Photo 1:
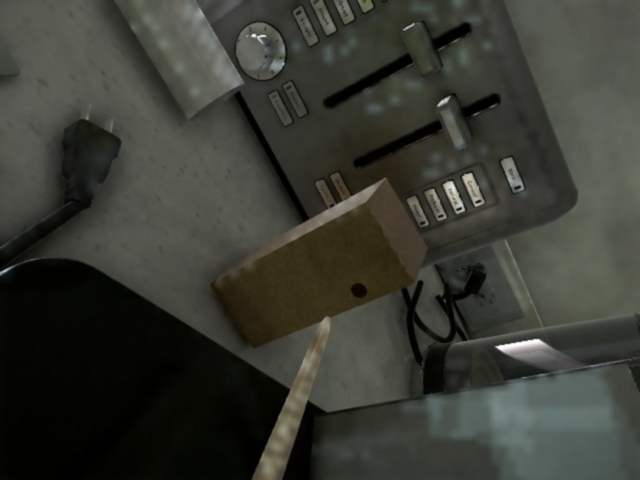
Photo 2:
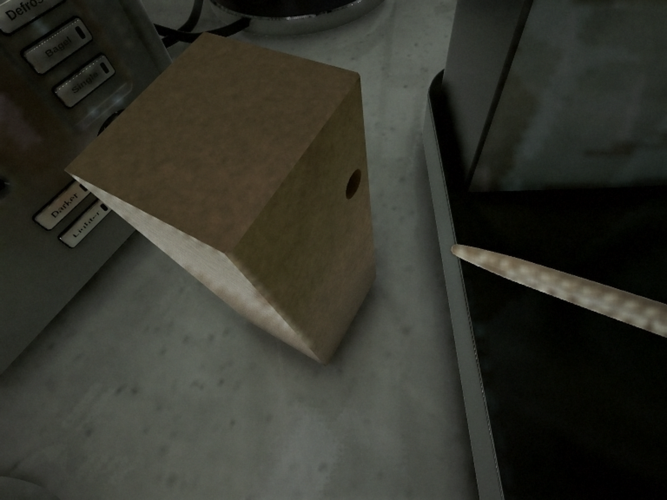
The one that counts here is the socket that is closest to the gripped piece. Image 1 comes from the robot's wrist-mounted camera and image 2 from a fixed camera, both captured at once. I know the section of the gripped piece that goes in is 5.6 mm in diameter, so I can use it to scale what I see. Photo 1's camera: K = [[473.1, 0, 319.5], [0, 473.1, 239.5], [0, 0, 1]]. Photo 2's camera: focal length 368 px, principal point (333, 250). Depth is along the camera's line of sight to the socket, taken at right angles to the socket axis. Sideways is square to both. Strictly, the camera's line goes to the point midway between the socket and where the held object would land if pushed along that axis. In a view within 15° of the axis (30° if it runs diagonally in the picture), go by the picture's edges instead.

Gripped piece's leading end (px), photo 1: (327, 318)
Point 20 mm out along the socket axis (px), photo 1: (347, 310)
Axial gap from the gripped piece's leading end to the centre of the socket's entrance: 30.0 mm
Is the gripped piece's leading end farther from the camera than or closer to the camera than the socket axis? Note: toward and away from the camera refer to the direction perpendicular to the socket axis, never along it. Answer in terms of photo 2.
Farther
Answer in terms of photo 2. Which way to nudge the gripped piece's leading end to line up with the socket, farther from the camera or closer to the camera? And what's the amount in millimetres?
Closer, 2.9 mm
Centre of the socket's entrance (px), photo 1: (358, 290)
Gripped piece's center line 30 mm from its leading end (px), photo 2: (588, 294)
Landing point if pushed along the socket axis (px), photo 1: (346, 288)
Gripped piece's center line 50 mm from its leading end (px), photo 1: (311, 362)
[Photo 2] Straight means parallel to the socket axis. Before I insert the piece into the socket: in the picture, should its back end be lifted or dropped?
Dropped
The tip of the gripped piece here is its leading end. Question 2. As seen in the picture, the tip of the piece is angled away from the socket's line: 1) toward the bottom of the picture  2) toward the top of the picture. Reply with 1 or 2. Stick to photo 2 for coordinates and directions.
1
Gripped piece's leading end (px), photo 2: (452, 248)
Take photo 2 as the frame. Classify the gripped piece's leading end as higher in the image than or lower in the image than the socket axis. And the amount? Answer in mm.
Lower, 6.0 mm
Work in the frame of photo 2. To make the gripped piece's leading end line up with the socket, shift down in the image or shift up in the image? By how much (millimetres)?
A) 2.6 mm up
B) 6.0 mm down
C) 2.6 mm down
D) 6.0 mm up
D
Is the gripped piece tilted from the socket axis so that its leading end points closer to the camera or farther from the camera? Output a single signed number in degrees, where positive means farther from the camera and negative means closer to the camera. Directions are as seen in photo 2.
19
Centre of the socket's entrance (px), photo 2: (353, 184)
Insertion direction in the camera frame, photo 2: [-0.86, -0.39, 0.33]
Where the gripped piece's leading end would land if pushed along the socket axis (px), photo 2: (349, 206)
